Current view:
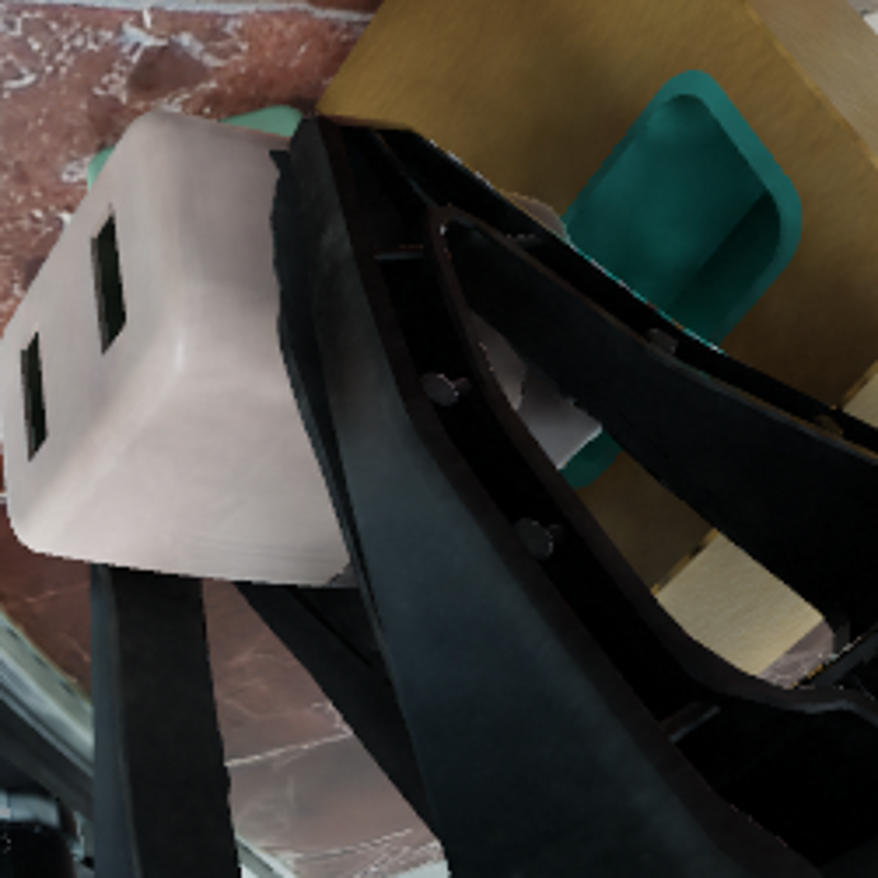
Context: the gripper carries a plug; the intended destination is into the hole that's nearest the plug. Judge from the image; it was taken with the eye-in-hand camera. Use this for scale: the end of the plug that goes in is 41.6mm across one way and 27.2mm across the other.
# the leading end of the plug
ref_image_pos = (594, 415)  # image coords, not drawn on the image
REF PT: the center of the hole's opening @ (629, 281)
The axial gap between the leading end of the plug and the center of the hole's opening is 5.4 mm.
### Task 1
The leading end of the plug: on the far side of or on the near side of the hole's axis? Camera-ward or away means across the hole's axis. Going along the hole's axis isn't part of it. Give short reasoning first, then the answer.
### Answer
Leading end at (594, 415), hole at (629, 281)
Gap along the axis ≈ 5.4 mm
Pushed straight in, it lands at (629, 420)
Its miss has a component of 25.4 px to the near side
Scale that way ≈ 5.92 px/mm
Offset = 25.4 / 5.92 = 4.3 mm
Answer: Near side

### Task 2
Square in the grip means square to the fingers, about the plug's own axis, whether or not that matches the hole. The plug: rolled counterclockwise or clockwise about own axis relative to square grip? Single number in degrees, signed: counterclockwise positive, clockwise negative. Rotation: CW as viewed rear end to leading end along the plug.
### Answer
-2

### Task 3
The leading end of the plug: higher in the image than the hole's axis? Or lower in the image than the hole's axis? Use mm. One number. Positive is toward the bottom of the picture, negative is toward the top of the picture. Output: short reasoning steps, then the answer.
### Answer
Leading end at (594, 415), hole at (629, 281)
Gap along the axis ≈ 5.4 mm
Pushed straight in, it lands at (629, 420)
Its miss has a component of 136.7 px toward the bottom of the picture
Scale that way ≈ 8.54 px/mm
Offset = 136.7 / 8.54 = 16.0 mm
Answer: +16.0

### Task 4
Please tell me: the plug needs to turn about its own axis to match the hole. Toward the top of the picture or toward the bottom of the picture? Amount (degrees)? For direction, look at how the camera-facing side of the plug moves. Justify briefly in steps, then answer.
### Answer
Across its leading end, its midline runs from (585, 393) to (604, 438)
Matched to the hole, that would run from (583, 395) to (606, 436)
So it's rolled about 7° toward the bottom of the picture
Answer: 7 deg up

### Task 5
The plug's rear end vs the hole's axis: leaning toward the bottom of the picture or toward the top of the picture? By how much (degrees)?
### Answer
1 deg down

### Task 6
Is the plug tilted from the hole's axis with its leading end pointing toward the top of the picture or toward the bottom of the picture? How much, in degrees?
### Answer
1 deg up

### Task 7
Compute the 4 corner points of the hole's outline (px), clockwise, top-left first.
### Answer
(683, 73), (798, 231), (573, 485), (494, 317)

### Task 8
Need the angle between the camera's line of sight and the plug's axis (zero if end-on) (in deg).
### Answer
47

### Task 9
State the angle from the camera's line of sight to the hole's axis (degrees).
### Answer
48

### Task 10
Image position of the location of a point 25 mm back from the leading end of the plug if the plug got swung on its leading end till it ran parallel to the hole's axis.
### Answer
(408, 388)

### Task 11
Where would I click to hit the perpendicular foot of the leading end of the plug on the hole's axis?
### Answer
(595, 273)
